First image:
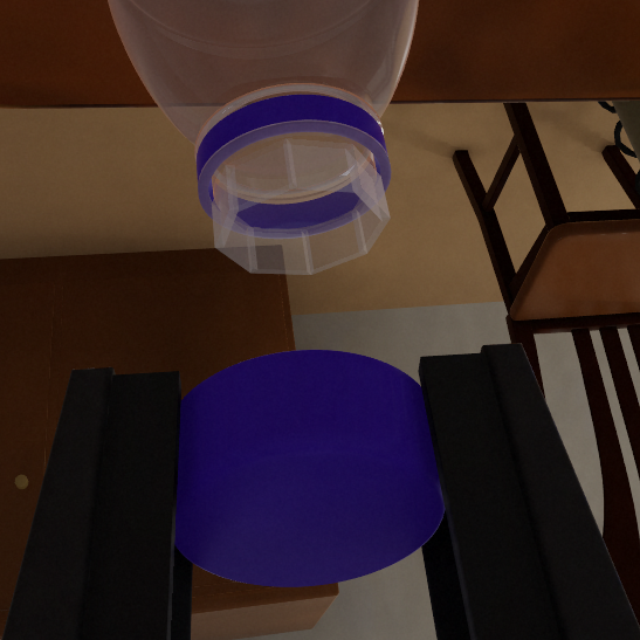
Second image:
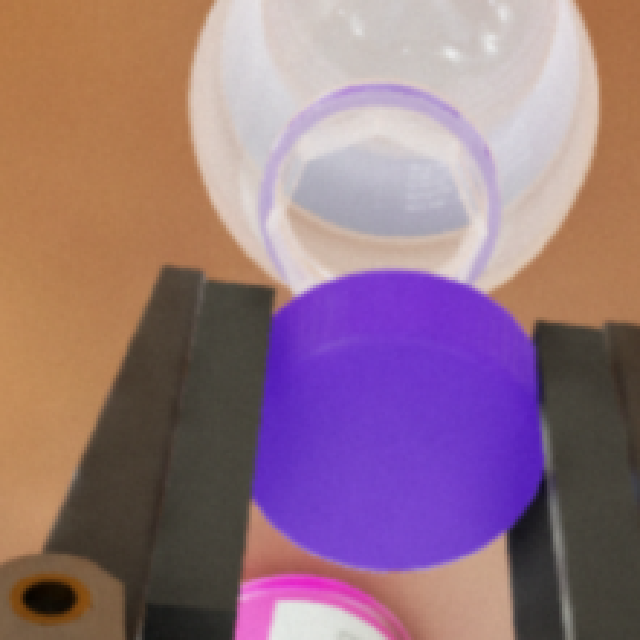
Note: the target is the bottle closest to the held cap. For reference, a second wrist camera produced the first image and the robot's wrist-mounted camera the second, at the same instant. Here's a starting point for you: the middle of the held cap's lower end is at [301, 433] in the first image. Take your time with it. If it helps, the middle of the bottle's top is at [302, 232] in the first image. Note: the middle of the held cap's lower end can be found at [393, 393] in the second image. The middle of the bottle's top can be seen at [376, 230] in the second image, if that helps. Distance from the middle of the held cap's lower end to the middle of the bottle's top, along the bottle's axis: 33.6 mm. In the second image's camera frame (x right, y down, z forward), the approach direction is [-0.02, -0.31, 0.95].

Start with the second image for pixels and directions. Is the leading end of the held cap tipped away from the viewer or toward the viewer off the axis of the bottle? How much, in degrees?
15° toward
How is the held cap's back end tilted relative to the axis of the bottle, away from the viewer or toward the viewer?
away
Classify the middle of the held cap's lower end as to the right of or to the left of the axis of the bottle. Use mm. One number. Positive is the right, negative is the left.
4
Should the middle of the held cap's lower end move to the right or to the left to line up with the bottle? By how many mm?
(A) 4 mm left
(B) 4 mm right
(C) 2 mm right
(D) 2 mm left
A
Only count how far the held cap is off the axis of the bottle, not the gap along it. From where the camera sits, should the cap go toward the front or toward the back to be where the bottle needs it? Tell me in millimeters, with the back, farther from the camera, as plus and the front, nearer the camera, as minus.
-8 mm
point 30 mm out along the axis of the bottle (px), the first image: [330, 422]
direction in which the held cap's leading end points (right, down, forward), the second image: [-0.03, -0.54, 0.84]
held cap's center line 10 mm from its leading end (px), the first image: [307, 510]
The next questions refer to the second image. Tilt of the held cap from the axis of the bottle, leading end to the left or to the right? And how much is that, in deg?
3° left
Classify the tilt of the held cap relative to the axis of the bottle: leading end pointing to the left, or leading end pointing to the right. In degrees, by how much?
3° left
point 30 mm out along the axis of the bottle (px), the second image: [364, 309]
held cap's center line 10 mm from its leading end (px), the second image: [392, 451]
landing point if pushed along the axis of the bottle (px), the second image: [402, 294]
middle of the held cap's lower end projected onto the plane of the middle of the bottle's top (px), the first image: [273, 207]
